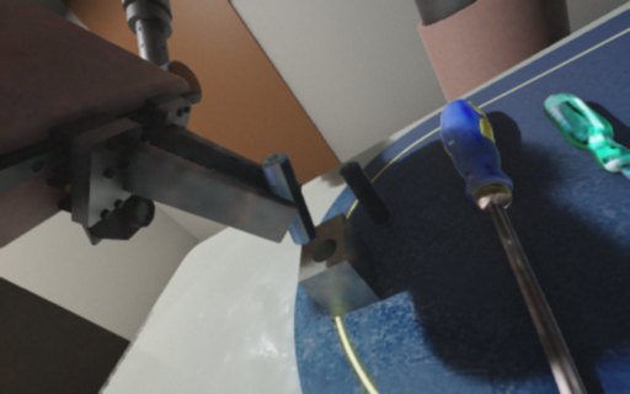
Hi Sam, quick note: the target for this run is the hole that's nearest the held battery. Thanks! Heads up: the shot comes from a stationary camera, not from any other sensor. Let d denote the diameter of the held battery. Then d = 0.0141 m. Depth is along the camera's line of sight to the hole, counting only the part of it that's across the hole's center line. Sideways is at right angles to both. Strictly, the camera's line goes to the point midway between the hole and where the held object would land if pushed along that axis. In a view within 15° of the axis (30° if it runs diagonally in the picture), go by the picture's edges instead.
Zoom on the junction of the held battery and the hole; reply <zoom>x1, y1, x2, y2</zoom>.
<zoom>220, 150, 400, 330</zoom>
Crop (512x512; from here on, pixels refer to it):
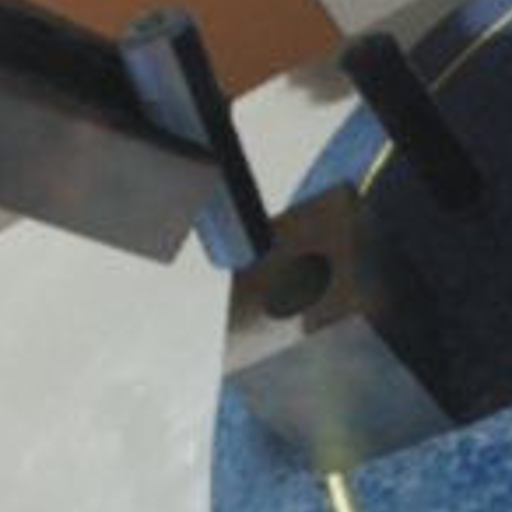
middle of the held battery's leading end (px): [242, 248]
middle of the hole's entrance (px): [296, 285]
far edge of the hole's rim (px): [280, 268]
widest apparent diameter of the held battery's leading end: 72 px
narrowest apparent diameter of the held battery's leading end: 42 px
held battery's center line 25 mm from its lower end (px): [199, 143]
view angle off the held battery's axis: 54 deg
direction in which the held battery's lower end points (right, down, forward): [0.29, 0.83, 0.47]
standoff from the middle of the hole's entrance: 8.2 mm
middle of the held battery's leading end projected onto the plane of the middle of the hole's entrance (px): [266, 274]
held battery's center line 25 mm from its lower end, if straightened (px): [162, 160]
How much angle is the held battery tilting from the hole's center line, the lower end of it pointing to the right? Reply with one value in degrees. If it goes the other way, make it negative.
-16
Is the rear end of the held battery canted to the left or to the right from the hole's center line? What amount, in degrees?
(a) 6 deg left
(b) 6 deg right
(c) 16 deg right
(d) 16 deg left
c
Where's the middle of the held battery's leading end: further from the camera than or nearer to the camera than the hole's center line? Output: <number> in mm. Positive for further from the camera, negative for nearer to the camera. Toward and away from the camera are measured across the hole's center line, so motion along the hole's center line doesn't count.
9.8
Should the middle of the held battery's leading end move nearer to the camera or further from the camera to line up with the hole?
nearer
